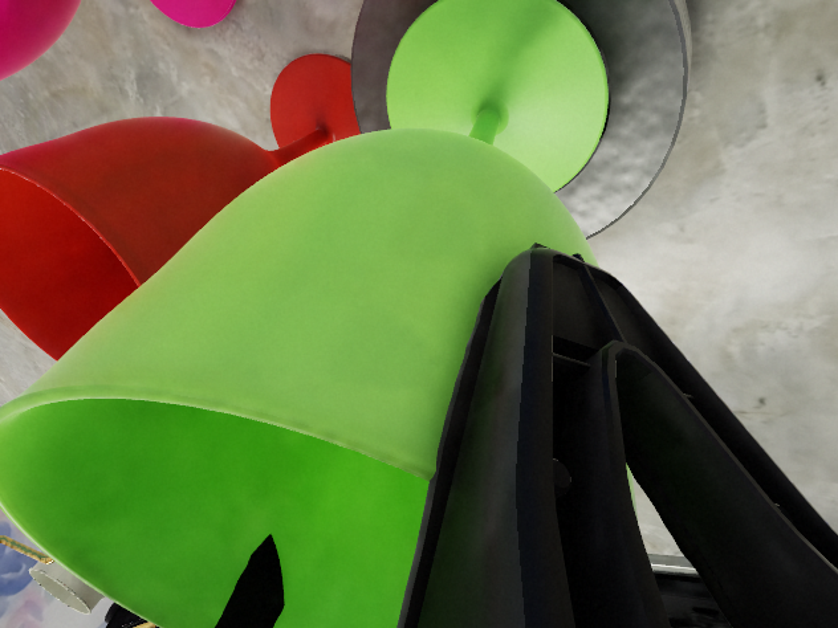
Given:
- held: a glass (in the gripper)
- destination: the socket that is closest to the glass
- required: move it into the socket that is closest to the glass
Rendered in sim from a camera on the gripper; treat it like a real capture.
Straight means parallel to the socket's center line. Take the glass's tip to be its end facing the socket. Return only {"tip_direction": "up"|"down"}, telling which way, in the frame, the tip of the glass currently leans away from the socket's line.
{"tip_direction": "up"}
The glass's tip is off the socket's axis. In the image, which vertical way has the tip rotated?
Up
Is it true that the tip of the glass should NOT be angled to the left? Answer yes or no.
yes
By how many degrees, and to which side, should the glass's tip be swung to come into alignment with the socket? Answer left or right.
9 degrees, right
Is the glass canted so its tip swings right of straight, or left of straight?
Left
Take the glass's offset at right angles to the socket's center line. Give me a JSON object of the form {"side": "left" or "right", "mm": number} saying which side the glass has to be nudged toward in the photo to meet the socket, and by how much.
{"side": "left", "mm": 3.8}
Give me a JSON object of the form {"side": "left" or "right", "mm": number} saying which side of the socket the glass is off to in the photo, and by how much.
{"side": "right", "mm": 3.8}
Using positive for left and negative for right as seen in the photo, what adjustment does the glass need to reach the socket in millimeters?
+3.8 mm
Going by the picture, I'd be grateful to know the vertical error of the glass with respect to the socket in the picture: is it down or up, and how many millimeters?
Up, 4.9 mm
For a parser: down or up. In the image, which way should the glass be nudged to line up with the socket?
down
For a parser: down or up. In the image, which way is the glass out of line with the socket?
up
